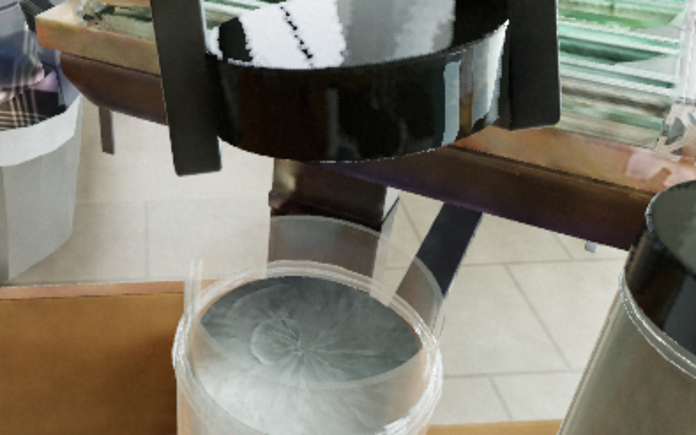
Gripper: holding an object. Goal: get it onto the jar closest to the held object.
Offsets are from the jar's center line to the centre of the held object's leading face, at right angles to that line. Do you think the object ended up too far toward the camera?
No
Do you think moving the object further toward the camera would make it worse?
No
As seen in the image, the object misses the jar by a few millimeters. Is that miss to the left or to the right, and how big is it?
To the right, 3 mm
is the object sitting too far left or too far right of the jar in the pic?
too far right
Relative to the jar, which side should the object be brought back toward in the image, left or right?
Left
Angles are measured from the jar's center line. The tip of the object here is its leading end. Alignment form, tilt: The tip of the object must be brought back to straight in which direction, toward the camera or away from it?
The tip must be brought back 6° away from the camera.
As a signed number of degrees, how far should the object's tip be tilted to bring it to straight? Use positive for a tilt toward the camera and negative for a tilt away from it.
-6°
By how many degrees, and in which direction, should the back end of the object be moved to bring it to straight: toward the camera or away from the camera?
6°, toward the camera
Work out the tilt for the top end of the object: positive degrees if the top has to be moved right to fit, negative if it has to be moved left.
+9°
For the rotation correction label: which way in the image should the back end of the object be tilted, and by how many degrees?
Right, 9°
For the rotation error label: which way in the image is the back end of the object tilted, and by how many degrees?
Left, 9°
